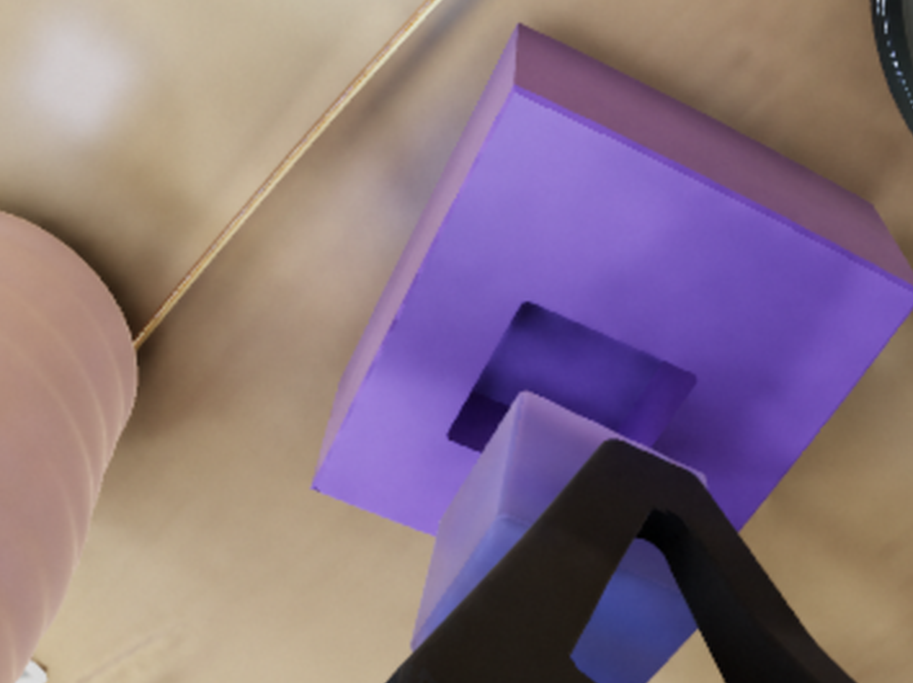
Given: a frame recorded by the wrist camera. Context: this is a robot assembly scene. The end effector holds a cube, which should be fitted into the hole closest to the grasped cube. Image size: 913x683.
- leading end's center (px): (570, 497)
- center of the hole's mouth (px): (570, 408)
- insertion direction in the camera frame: [0.03, -0.55, 0.83]
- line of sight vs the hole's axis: 36°
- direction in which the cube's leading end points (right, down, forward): [0.11, -0.54, 0.84]

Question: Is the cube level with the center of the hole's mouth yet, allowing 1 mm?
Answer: no
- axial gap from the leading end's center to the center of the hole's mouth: 22 mm
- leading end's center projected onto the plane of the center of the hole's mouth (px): (568, 408)
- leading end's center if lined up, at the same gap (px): (572, 497)

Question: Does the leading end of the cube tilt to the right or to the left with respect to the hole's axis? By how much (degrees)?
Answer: 4° right

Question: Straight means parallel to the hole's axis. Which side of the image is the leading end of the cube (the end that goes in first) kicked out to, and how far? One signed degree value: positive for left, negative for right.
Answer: -4°
